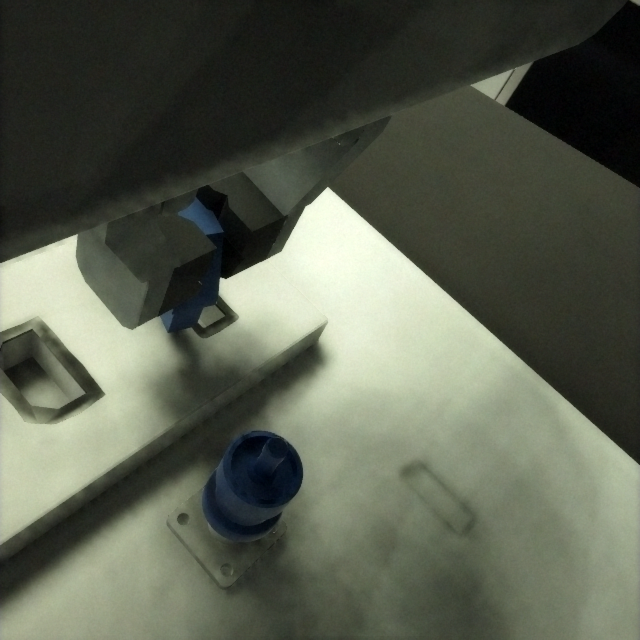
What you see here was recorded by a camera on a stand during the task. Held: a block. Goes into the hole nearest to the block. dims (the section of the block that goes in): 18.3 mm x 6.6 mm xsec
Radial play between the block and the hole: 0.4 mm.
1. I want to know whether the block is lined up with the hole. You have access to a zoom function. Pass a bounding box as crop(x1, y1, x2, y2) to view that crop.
crop(0, 160, 260, 420)
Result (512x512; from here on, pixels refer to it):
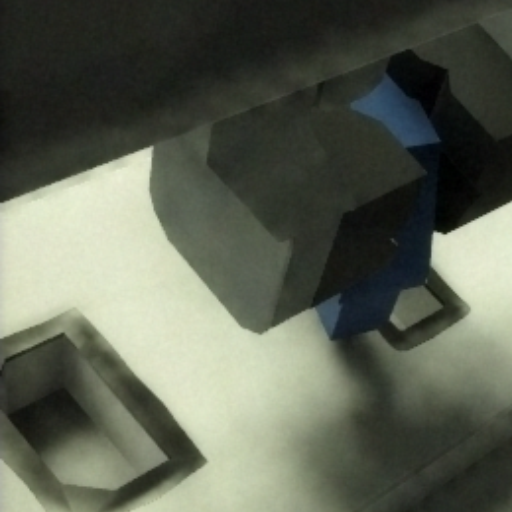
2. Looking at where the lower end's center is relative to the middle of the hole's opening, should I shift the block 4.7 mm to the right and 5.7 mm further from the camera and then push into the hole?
No. Tilt the block's back end 2° to the left and 4° further from the camera, pivoting on its lower end. Roll it 16° anticlockwise, as seen from its back end. Then make that move, and push it straight in.
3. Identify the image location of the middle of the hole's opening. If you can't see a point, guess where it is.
(371,263)
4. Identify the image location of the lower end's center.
(327,266)
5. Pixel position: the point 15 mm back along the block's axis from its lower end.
(353,182)
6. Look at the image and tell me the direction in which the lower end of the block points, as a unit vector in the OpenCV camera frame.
[-0.38, 0.54, 0.75]
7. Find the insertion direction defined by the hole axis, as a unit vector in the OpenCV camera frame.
[-0.34, 0.60, 0.72]
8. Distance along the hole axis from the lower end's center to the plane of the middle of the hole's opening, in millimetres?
4.0 mm
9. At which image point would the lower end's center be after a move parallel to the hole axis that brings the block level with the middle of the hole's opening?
(321,288)
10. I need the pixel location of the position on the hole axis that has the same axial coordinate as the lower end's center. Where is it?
(377,241)
